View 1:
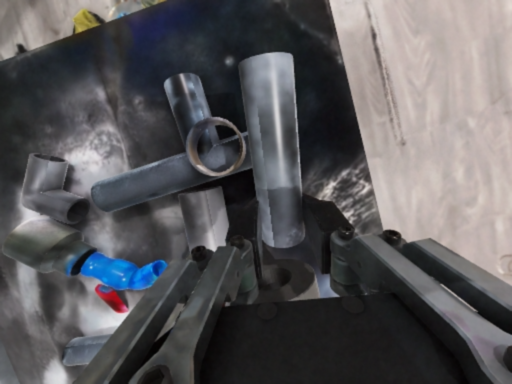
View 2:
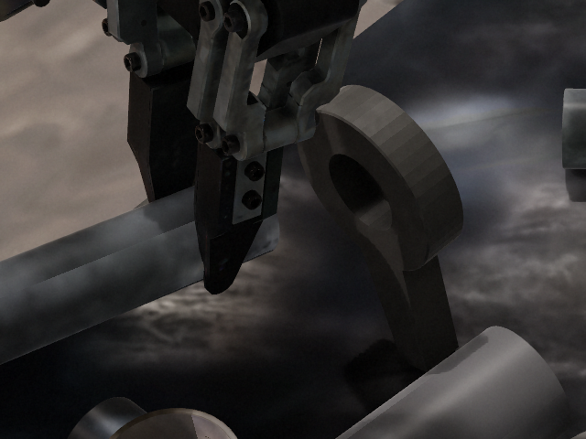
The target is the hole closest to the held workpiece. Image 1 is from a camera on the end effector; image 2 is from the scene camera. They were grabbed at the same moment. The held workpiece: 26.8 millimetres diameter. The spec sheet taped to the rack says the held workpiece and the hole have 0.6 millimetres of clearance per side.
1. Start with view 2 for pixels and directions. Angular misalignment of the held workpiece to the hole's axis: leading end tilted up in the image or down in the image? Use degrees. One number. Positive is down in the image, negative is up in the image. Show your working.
Leading end at (254, 210)
50 mm back along its center line: (111, 268)
If it were straight, that would be at (125, 305)
The difference has a component of 38.2 px up in the image
At about 3.47 px/mm, that's 38.2 / 3.47 = 11.0 mm
Its tail end leans asin(11.0 / 50) = 13° that way, so its leading end points down in the image
Final answer: 13

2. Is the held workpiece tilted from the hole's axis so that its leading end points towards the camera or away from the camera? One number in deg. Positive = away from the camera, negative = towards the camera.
6

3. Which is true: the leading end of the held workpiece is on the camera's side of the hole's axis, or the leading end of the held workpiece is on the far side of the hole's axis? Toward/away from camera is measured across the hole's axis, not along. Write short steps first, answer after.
View 2: leading end at (254, 210), hole at (360, 192)
View 1: leading end at (283, 235), hole at (271, 278)
Let g be the gap along the axis, d the offset away from view 2's camera, and s the offset downward in view 2
s ≈ -14.8 mm
In view 2 it looks 28.4 mm out along the axis: 0.91 g + 0.42 d + 0.01 s = 28.4
In view 1 it looks 13.5 mm across the axis (right is positive): 0.69 d - 0.72 s = 13.5
Solving: g = 29.5 mm, d = 4.1 mm
Final answer: Far side

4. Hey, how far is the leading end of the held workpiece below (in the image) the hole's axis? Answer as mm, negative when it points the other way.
-14.8
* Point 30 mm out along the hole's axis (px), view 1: (261, 236)
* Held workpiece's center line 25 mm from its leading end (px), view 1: (279, 199)
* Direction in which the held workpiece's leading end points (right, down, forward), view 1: [0.13, 0.94, 0.32]
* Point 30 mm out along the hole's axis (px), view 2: (286, 247)
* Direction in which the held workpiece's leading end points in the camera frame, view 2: [0.82, -0.34, 0.47]
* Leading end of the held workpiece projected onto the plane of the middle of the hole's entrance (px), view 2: (326, 157)
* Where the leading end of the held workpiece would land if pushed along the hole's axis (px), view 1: (293, 278)

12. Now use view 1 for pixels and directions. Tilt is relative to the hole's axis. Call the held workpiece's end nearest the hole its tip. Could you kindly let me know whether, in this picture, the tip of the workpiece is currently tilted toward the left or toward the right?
The tip is tilted toward the left.
